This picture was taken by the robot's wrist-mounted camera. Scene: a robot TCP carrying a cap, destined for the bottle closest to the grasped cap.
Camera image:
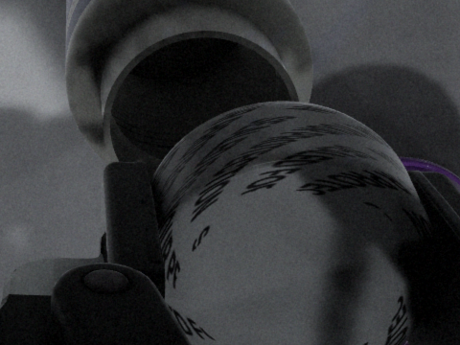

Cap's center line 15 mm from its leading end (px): [290, 276]
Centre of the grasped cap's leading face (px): [273, 213]
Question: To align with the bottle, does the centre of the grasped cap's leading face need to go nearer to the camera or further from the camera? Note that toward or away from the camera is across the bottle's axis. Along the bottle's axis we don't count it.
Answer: Nearer
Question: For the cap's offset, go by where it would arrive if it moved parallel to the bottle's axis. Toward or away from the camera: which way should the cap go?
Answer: Toward the camera
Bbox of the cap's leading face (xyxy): [141, 97, 407, 318]
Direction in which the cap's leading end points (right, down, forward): [0.03, -0.44, 0.90]
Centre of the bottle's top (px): [201, 124]
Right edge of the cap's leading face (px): [405, 178]
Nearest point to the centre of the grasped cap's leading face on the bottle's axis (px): [221, 194]
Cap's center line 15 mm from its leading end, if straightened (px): [292, 265]
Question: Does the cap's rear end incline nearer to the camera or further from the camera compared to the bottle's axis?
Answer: Further
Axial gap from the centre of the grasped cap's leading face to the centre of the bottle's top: 26.3 mm
